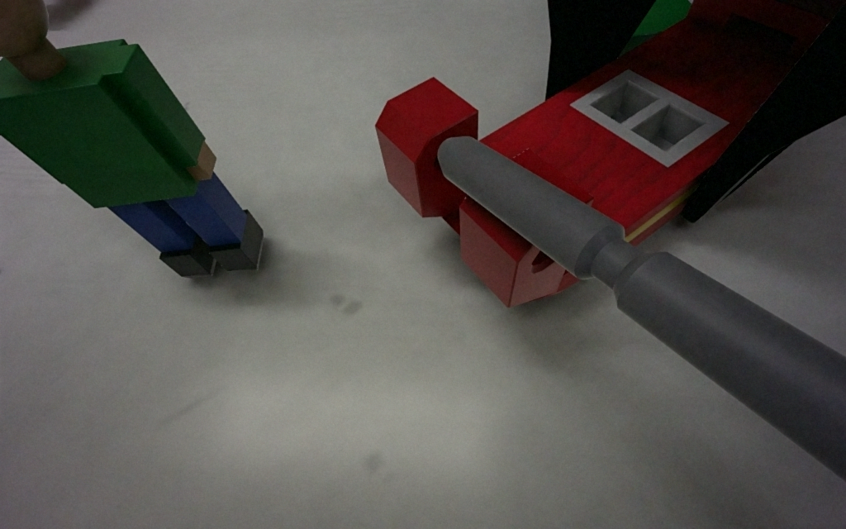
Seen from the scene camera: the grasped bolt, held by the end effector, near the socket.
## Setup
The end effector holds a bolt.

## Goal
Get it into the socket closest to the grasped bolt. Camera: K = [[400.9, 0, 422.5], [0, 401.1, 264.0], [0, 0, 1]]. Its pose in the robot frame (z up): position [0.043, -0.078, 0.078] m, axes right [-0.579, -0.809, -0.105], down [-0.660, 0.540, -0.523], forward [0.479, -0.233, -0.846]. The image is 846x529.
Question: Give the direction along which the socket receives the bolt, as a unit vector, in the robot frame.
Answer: [1.00, 0.00, 0.02]
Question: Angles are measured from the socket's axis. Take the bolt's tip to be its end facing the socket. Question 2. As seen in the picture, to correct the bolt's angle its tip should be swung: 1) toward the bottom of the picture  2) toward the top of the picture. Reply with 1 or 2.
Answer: 2
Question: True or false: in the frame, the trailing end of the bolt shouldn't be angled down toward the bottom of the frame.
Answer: False
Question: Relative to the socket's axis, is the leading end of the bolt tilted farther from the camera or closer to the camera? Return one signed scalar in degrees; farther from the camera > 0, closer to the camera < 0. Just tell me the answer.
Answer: 14
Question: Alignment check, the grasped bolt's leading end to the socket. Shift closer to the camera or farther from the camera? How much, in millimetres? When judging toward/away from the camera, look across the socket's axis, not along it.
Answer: farther, 11.0 mm
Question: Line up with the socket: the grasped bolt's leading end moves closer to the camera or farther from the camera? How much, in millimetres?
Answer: farther, 11.0 mm
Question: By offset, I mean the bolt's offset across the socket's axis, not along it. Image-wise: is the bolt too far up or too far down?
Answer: Too far up
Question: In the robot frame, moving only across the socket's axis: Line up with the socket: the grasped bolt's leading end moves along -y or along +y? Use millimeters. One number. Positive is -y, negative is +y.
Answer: 4.9
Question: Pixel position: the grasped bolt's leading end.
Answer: (448, 151)
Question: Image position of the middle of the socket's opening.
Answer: (452, 160)
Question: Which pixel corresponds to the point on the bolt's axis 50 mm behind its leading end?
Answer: (732, 341)
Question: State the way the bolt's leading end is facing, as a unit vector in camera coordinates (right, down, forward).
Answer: [-0.49, -0.55, 0.68]
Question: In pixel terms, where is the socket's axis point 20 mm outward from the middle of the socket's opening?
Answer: (518, 219)
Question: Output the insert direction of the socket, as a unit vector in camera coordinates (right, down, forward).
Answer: [-0.58, -0.67, 0.46]
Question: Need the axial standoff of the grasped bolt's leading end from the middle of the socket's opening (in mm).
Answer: 5.8 mm
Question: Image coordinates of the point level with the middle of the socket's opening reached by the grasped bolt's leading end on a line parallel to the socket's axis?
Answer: (429, 134)
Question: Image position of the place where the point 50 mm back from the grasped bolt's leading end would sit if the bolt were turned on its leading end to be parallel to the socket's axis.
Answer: (700, 374)
